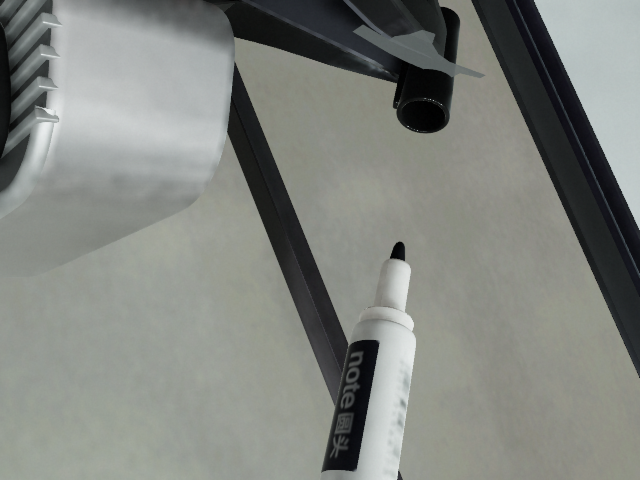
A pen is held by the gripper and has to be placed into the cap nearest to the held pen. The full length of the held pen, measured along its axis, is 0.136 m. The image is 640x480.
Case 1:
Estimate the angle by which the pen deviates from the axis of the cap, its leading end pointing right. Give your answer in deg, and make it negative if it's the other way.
0

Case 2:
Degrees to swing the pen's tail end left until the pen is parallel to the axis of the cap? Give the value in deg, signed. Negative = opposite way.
0

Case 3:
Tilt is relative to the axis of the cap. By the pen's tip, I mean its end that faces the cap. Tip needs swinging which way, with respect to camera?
Toward the camera.

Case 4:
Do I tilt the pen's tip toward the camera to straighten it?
Yes.

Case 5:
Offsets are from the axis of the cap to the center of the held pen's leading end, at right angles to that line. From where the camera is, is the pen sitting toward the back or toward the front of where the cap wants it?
back

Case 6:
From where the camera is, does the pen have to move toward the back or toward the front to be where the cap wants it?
front
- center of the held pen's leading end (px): (400, 242)
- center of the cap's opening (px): (422, 116)
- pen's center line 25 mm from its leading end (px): (385, 328)
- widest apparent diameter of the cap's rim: 44 px
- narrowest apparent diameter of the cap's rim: 29 px
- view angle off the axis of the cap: 49°
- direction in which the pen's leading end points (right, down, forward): [0.21, -0.80, 0.57]
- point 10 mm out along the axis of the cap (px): (416, 145)
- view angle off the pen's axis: 54°
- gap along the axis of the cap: 34.5 mm
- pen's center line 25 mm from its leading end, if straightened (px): (383, 333)
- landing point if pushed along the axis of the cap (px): (420, 136)
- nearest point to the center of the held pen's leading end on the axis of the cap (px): (401, 225)
